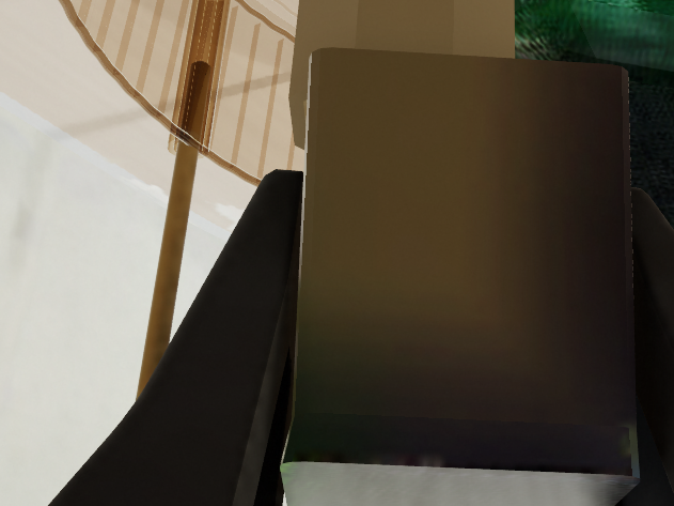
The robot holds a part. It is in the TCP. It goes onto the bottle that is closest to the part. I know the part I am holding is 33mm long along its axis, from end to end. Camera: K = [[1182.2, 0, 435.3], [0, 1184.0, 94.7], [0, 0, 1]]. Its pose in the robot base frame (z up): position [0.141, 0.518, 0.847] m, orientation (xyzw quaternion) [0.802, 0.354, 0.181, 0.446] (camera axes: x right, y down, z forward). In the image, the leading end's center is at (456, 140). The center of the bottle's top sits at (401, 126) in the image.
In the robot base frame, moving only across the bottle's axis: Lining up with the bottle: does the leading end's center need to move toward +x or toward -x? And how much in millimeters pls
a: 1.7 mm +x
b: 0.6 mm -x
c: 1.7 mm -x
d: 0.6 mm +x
c
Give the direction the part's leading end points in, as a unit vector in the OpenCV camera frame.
[0.03, -0.87, 0.49]
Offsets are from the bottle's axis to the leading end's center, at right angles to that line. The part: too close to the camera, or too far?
Too close
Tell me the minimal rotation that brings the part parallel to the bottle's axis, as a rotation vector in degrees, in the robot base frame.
[-2, -2, 0]
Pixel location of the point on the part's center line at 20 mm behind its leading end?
(452, 343)
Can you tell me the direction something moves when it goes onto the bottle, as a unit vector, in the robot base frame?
[0.00, 0.00, -1.00]
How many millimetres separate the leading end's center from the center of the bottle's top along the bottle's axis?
3.1 mm
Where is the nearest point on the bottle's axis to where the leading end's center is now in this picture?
(399, 153)
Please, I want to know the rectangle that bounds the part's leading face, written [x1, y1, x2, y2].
[308, 45, 633, 213]
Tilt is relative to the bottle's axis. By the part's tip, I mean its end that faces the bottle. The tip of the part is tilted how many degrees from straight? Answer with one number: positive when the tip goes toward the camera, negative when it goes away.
+3°
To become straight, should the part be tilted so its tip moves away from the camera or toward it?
It should be tilted so its tip moves away from the camera.
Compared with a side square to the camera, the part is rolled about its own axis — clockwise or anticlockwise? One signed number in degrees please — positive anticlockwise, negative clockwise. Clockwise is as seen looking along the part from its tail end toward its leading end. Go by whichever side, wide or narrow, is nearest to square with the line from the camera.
-5
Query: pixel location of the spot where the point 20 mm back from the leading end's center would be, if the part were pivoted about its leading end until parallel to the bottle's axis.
(452, 339)
